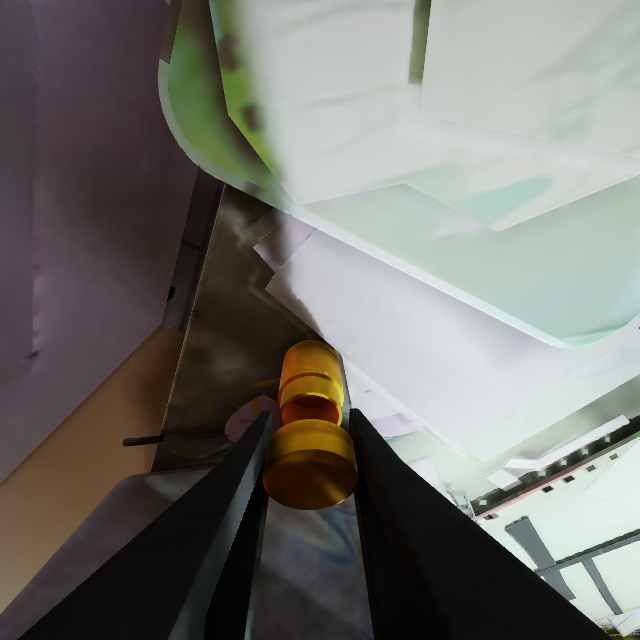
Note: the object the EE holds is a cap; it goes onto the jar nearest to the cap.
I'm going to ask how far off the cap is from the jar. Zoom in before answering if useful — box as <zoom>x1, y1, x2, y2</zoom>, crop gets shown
<zoom>230, 330, 380, 480</zoom>
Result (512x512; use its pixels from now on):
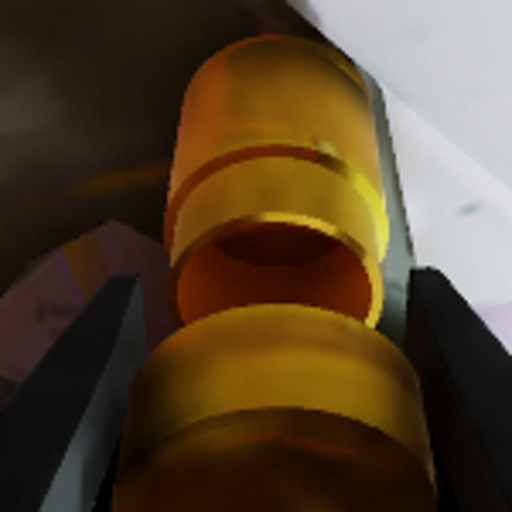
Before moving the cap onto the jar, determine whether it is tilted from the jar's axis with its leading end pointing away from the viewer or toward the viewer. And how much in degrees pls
0 degrees
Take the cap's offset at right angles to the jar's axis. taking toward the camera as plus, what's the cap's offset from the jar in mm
+2 mm
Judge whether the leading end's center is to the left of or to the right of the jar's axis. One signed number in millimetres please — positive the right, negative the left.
0
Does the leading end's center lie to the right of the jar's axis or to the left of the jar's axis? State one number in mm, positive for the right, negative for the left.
0
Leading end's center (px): (275, 413)
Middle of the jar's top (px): (275, 298)
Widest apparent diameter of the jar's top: 216 px
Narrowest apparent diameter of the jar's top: 161 px
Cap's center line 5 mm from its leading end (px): (275, 459)
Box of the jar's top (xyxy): [166, 213, 382, 374]
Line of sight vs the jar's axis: 45 degrees
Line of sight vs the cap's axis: 51 degrees
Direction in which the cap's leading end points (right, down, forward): [-0.03, -0.45, 0.89]
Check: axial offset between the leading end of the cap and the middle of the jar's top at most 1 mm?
No
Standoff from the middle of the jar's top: 17 mm
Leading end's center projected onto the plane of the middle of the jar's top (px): (277, 282)
